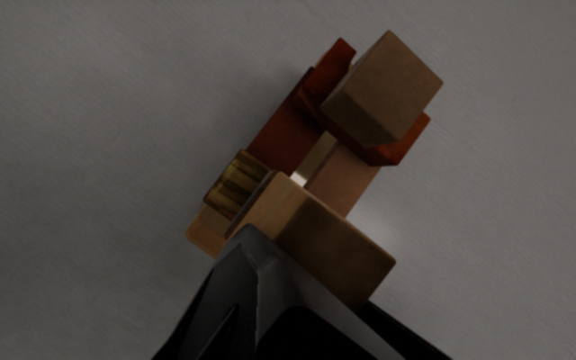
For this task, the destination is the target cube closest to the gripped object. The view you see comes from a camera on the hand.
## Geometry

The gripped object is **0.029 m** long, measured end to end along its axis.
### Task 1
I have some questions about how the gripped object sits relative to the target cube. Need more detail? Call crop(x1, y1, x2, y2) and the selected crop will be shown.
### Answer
crop(200, 130, 390, 320)
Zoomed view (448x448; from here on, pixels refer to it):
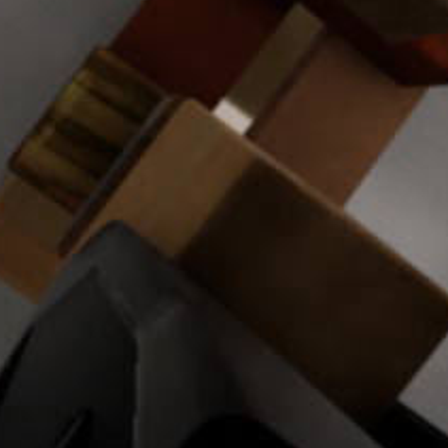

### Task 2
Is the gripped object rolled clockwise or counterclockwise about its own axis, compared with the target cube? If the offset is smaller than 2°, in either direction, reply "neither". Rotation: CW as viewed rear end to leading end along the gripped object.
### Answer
neither

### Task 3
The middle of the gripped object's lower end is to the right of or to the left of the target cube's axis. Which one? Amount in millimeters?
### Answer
Right, 0.6 mm

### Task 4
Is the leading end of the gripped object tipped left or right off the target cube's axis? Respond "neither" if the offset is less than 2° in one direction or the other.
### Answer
Left

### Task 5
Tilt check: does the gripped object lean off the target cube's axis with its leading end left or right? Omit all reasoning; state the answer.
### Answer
Left

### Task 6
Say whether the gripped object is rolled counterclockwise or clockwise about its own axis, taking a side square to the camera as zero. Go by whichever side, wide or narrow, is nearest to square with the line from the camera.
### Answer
Counterclockwise

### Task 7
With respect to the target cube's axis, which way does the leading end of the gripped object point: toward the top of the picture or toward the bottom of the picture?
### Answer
Up

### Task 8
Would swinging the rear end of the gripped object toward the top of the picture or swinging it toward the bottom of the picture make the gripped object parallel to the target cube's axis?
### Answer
Up
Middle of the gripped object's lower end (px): (205, 239)
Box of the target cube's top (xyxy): [52, 90, 331, 368]
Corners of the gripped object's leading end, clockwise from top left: (186, 93), (344, 210), (222, 370), (52, 272)
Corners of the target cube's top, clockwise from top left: (176, 90), (331, 207), (215, 368), (52, 253)
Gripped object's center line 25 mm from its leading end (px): (263, 338)
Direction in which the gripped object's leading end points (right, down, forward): [-0.23, -0.21, 0.95]
